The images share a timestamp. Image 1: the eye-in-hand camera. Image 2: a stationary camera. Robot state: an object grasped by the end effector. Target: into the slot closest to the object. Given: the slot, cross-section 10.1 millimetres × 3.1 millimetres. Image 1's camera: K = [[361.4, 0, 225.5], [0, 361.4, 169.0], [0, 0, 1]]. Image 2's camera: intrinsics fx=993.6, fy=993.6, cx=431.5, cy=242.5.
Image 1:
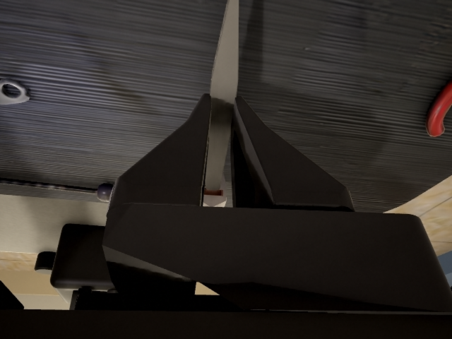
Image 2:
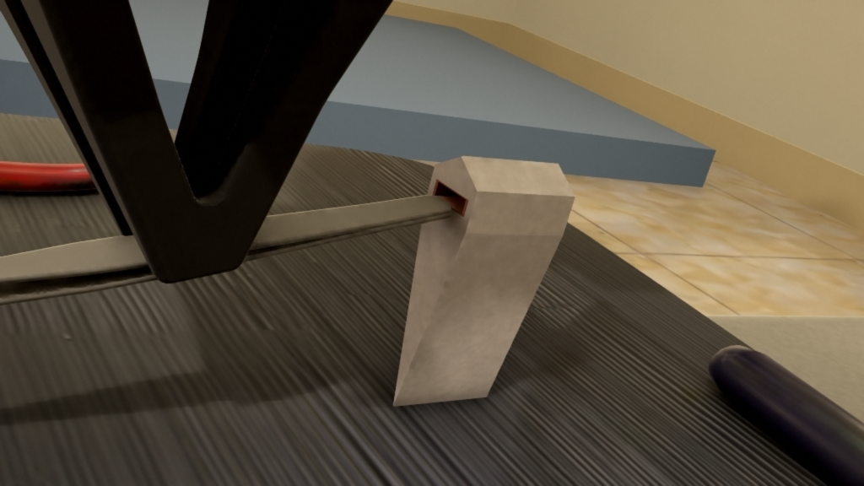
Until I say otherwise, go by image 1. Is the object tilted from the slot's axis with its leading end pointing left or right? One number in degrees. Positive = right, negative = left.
5
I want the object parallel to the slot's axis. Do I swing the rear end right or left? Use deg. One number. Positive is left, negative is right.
-5
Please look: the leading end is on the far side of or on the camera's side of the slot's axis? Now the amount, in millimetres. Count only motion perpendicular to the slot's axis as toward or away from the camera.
1.7 mm to the far side
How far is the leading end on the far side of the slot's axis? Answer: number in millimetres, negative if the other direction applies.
1.7
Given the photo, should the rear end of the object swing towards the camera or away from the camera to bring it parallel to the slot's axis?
towards
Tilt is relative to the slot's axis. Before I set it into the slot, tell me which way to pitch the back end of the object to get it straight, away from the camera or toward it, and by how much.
Toward the camera by 8°
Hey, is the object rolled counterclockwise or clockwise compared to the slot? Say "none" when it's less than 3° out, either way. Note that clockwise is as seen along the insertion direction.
none
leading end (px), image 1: (212, 188)
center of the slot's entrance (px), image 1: (212, 192)
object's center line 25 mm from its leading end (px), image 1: (215, 158)
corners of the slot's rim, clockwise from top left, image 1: (202, 189), (221, 190), (221, 195), (202, 194)
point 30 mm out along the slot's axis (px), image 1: (219, 163)
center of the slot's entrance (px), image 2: (449, 197)
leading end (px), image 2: (445, 205)
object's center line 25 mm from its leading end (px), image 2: (338, 223)
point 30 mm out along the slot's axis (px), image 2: (319, 191)
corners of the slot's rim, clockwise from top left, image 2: (438, 181), (465, 199), (461, 214), (434, 195)
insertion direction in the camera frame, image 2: [0.81, 0.01, 0.59]
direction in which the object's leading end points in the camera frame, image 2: [0.81, -0.16, 0.57]
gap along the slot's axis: 0.6 mm
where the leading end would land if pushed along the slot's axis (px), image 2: (447, 205)
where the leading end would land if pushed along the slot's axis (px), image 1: (212, 189)
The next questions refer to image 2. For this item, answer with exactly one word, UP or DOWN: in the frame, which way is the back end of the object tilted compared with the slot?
DOWN
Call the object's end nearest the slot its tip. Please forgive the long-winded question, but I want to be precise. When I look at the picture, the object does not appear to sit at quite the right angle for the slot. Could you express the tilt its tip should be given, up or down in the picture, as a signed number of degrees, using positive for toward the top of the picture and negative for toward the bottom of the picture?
-10°
